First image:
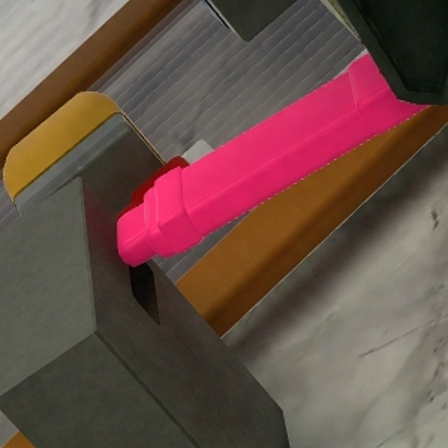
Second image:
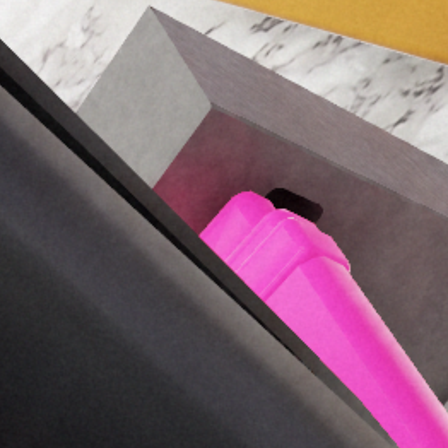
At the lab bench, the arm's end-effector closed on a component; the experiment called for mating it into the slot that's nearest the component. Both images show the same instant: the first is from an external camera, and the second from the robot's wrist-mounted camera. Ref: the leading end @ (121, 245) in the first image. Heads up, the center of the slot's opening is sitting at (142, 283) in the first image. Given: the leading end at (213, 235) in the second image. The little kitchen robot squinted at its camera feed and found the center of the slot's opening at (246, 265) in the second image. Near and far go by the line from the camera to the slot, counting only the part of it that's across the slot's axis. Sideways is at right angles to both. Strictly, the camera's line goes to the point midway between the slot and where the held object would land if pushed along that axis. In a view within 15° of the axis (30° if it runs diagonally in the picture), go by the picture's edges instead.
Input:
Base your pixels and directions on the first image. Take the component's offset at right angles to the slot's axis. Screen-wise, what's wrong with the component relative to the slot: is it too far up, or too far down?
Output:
It's too far up on the screen.
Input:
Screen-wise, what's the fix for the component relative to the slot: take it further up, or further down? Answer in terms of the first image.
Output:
Take it further down on the screen.
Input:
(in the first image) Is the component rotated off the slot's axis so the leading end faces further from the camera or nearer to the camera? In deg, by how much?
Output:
1° nearer
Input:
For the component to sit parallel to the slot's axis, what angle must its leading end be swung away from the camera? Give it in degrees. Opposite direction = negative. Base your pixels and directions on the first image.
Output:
1
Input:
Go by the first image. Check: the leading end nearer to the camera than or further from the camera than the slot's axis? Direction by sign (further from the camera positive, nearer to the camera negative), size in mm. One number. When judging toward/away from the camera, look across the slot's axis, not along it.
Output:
-1.2
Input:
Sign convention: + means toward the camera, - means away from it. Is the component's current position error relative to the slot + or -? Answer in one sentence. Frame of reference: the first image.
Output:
The error is +.
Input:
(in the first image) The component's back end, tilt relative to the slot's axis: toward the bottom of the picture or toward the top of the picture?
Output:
Down
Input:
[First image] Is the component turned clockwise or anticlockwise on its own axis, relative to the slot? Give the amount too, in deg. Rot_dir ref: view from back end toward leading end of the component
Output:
5° clockwise
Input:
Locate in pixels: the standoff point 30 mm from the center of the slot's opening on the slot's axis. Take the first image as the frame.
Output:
(247, 211)
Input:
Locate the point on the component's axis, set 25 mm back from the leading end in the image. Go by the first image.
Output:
(212, 191)
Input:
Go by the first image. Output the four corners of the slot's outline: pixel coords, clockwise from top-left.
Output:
(125, 238), (152, 270), (160, 328), (132, 295)
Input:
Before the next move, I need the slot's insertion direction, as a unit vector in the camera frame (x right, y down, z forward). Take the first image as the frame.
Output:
[-0.80, 0.55, 0.22]
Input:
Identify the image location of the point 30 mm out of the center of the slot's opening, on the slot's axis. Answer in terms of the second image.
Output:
(328, 409)
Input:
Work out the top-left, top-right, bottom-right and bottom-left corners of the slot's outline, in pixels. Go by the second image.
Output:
(274, 184), (327, 208), (221, 339), (167, 322)
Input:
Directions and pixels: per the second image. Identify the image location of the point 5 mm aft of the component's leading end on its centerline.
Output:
(227, 258)
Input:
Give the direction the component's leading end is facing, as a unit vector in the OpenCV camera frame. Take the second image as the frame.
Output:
[-0.40, -0.63, 0.66]
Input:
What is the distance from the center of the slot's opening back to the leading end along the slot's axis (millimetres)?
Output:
1.1
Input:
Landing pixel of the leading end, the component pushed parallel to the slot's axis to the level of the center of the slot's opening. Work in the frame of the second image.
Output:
(210, 230)
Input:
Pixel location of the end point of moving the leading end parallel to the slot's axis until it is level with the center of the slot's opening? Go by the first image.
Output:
(117, 248)
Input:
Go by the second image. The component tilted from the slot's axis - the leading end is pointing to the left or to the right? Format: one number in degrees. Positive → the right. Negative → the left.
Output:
-2
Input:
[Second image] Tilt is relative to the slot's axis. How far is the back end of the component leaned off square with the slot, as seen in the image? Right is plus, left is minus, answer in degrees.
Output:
2°
